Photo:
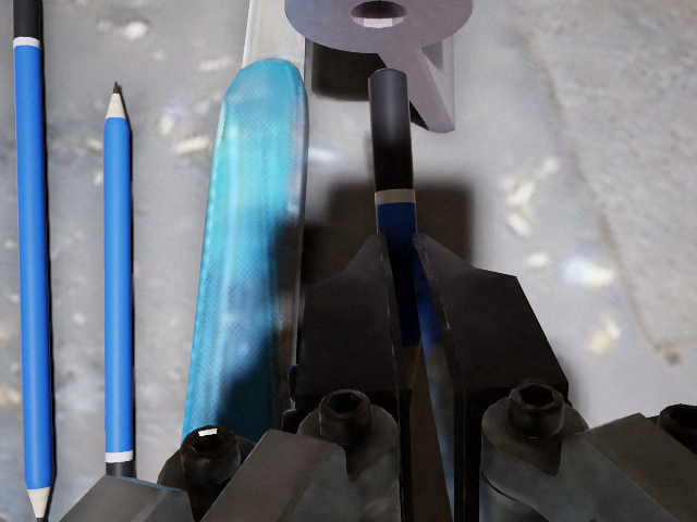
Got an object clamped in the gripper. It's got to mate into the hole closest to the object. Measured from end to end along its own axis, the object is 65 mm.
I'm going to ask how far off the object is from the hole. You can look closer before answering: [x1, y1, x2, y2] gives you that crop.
[230, 0, 520, 290]
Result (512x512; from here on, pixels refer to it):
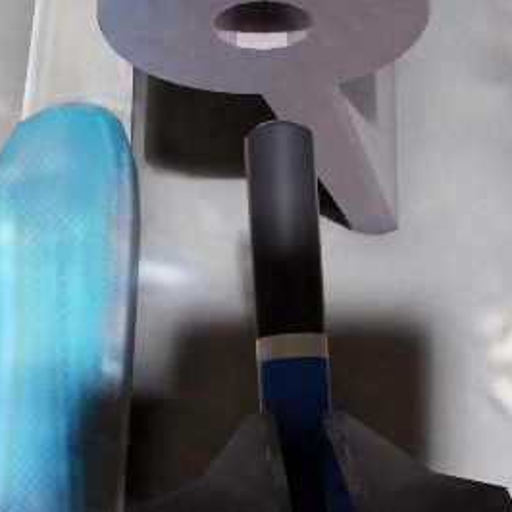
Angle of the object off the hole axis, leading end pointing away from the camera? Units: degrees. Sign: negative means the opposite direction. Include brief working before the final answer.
If it were straight, the object would be seen about 68° from end-on
It's seen about 72° from end-on
Its rear end leans 72 - 68 = 4° away from the camera, so its leading end points towards the camera
Answer: -4
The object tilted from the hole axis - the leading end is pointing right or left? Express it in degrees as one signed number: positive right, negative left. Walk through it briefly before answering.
Leading end at [278, 123]
30 mm back along its center line: [295, 398]
If it were straight, that would be at [279, 396]
The difference has a component of 15.3 px right
At about 9.46 px/mm, that's 15.3 / 9.46 = 1.6 mm
Its rear end leans asin(1.6 / 30) = 3° that way, so its leading end points left
Answer: -3
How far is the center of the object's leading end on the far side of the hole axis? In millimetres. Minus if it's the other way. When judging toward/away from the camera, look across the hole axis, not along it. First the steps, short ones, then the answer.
Leading end at [278, 123], hole at [263, 26]
Gap along the axis ≈ 10.5 mm
Pushed straight in, it lands at [277, 32]
Its miss has a component of 6.7 px away from the camera
Scale that way ≈ 4.33 px/mm
Offset = 6.7 / 4.33 = 1.5 mm
Answer: 1.5
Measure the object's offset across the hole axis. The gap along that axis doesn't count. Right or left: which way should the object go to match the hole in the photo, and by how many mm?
Left, 1.6 mm
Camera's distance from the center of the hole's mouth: 14.1 cm
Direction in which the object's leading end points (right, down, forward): [-0.06, -1.00, 0.05]
